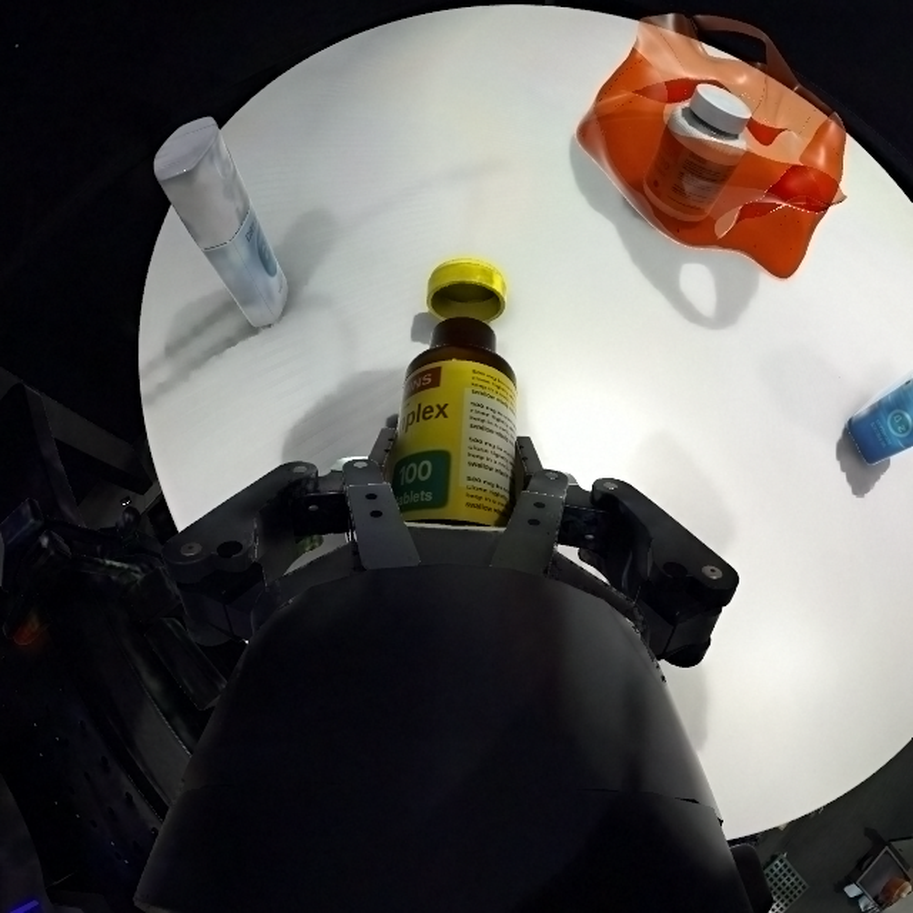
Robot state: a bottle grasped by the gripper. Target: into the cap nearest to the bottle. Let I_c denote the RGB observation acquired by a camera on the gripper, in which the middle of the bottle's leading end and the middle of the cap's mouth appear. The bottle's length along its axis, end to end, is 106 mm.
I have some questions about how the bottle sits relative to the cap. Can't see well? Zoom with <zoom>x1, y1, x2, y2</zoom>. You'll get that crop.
<zoom>310, 190, 740, 620</zoom>
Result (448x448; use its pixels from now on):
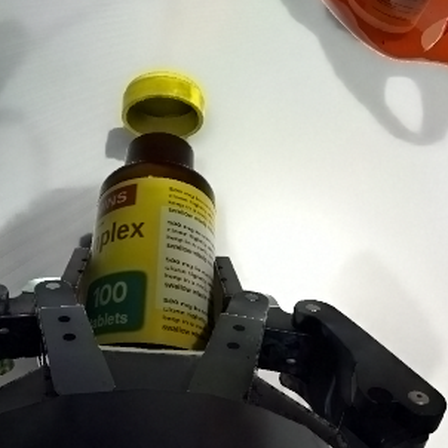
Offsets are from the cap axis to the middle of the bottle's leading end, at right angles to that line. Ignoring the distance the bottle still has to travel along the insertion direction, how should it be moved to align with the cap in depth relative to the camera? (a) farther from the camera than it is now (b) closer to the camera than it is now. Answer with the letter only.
a
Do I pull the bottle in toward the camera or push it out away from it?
Push it out away from the camera, 2.5 mm.
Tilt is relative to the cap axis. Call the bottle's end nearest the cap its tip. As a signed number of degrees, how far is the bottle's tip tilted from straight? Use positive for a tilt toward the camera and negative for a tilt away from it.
-11°
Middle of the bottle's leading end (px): (159, 156)
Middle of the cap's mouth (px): (162, 119)
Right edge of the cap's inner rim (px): (199, 121)
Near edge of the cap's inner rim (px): (163, 97)
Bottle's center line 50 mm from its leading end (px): (153, 249)
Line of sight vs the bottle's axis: 48°
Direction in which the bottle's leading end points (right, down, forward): [0.06, -0.89, 0.46]
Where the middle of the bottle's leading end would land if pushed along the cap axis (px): (162, 116)
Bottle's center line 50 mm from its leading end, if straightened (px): (153, 259)
